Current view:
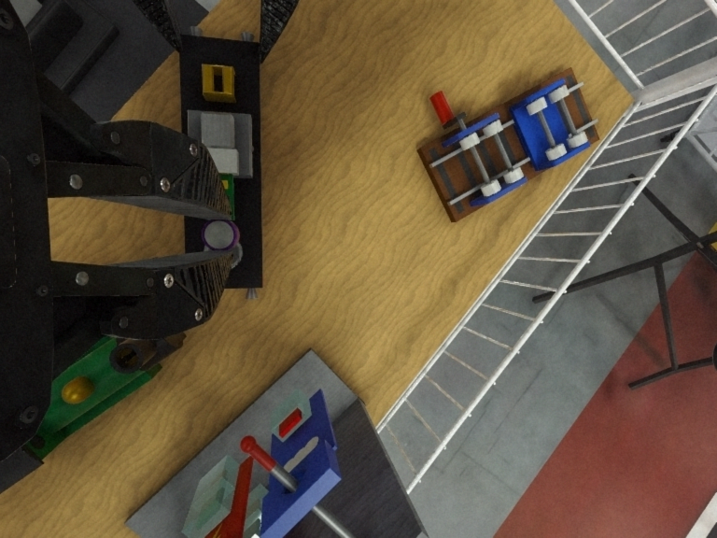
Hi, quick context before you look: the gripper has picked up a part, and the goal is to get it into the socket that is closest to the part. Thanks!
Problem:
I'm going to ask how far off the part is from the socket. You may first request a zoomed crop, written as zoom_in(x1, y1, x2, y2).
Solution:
zoom_in(170, 170, 300, 300)
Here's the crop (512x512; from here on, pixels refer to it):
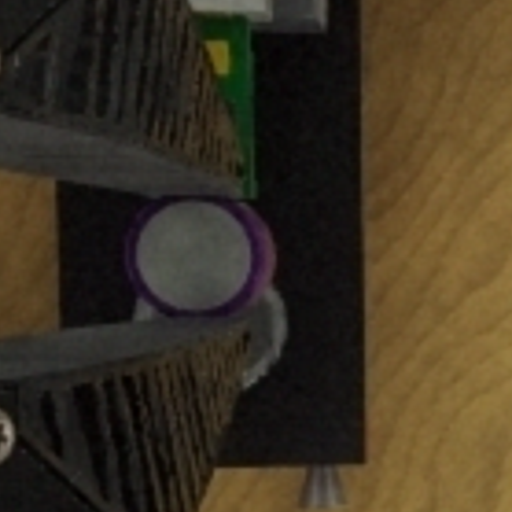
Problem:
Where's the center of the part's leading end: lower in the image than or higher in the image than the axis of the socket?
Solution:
higher
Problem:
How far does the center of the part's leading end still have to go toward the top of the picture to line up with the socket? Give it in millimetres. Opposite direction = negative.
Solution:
-10.6
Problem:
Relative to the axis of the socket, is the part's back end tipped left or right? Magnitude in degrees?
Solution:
2° left
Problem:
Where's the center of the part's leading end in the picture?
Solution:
(209, 256)
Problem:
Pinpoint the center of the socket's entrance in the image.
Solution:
(208, 325)
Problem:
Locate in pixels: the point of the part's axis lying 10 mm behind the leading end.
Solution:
(194, 255)
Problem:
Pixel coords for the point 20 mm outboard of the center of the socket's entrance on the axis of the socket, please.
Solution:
(187, 329)
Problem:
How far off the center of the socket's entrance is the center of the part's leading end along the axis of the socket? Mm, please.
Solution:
Unclear from nearly end-on: roughly 8 to 34 mm. A side view would settle it.
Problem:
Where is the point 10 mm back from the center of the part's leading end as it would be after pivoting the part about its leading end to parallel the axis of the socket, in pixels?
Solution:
(197, 255)
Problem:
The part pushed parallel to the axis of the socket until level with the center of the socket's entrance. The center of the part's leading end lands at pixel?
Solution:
(239, 259)
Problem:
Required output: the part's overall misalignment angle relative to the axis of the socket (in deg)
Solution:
2
